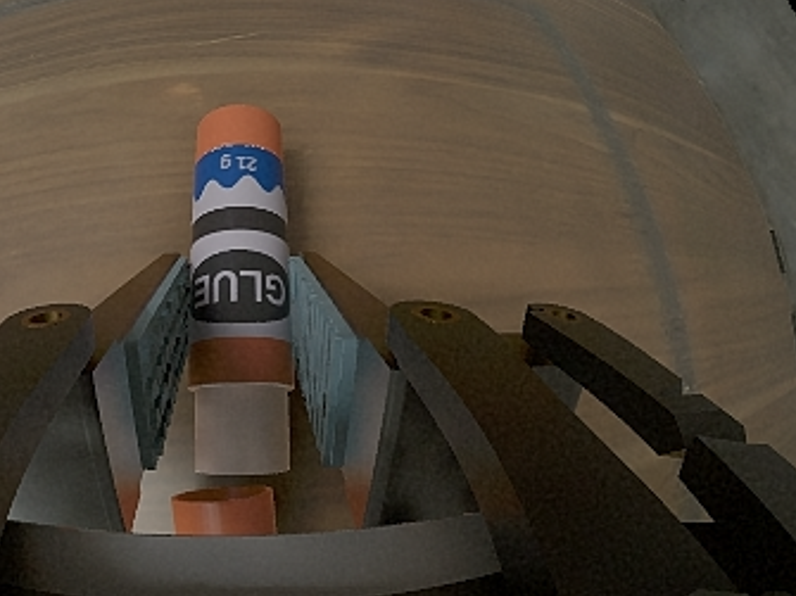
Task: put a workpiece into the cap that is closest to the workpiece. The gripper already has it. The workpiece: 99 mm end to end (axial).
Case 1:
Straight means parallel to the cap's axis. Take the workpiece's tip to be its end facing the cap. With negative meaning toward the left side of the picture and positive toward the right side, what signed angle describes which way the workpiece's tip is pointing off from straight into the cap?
-5°
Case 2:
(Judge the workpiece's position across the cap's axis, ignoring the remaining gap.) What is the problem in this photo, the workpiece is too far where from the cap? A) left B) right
B
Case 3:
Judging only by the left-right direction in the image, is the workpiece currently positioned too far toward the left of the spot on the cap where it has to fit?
No
